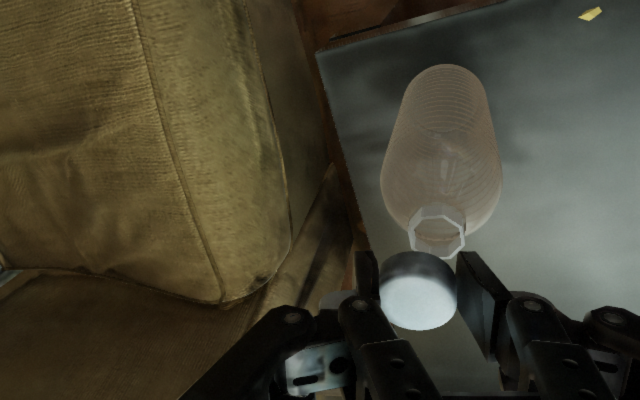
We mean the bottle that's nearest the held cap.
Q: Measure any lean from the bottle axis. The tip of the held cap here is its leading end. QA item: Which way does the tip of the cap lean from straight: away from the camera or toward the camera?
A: The tip leans 4.3° toward the camera.
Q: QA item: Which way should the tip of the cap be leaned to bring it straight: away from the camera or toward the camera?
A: The tip should be leaned 4.3° away from the camera.
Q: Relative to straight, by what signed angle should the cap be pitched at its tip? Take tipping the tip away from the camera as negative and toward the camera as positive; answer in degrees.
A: -4.3°
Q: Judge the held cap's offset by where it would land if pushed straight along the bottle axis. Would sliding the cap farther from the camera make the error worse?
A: Yes
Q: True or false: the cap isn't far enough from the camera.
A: False
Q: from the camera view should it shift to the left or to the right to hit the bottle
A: to the right
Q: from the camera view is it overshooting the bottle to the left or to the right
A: to the left
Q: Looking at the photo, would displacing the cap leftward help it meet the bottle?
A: No
